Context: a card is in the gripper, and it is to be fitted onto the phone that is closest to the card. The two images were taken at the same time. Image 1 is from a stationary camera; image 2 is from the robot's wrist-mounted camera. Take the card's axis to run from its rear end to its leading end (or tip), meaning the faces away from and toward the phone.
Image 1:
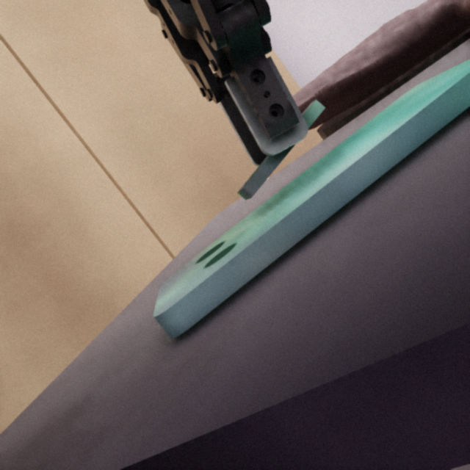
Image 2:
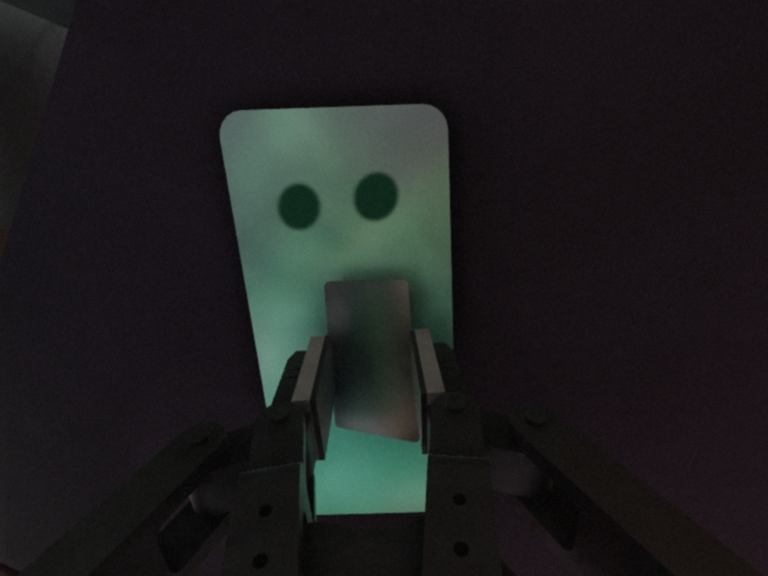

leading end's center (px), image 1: (287, 151)
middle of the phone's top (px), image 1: (309, 179)
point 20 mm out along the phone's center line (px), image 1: (283, 143)
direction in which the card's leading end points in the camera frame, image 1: [0.77, 0.64, 0.08]
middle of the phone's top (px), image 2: (352, 338)
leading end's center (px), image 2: (372, 359)
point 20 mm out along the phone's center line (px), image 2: (345, 360)
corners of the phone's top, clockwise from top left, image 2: (214, 112), (447, 90), (460, 513), (284, 515)
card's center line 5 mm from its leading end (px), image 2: (372, 362)
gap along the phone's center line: 15.7 mm
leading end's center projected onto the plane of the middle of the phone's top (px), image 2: (376, 341)
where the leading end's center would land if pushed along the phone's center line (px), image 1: (307, 178)

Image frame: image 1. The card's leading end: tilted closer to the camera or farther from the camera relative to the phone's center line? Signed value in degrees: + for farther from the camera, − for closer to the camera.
0

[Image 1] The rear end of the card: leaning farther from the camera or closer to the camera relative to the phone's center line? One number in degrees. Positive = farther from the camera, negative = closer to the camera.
0

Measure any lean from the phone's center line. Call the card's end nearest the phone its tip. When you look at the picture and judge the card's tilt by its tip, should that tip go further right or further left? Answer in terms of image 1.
The tip should go further left.

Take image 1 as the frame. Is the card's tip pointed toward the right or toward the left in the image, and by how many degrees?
Toward the right, 13°

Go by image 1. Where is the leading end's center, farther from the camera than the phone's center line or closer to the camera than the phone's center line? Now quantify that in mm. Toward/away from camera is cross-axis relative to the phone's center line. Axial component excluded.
farther, 9.7 mm

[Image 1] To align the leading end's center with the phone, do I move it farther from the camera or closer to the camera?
closer

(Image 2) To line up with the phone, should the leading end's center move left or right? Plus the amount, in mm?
left, 9.7 mm

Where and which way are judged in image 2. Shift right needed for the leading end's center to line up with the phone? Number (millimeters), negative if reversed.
-9.7
